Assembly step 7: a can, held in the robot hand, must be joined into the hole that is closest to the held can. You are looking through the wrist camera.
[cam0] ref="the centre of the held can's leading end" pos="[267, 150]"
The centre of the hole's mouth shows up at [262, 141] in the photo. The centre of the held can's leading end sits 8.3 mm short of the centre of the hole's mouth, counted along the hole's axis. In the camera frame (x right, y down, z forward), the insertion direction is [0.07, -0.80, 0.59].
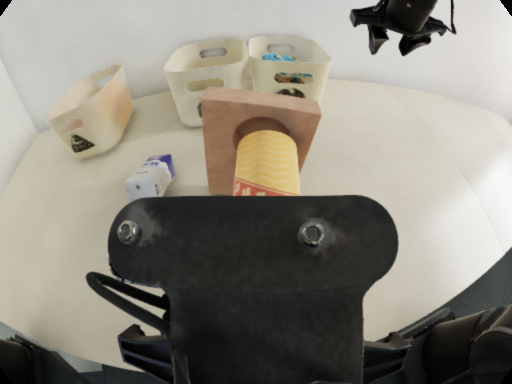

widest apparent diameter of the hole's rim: 59 px
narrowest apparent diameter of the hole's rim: 45 px
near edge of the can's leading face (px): [268, 130]
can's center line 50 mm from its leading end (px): [266, 189]
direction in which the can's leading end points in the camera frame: [0.04, -0.89, 0.46]
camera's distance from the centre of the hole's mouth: 24.5 cm
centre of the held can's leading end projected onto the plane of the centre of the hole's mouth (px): [267, 145]

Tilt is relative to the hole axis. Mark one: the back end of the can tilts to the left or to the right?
right

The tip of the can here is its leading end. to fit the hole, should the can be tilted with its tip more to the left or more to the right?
right

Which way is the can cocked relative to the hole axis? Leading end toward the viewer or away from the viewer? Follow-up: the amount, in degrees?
toward, 9°

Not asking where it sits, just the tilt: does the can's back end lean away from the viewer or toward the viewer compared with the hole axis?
away

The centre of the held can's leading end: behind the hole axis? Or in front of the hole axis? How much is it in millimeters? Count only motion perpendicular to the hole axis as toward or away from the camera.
behind, 6.4 mm

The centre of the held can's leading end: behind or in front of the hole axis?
behind
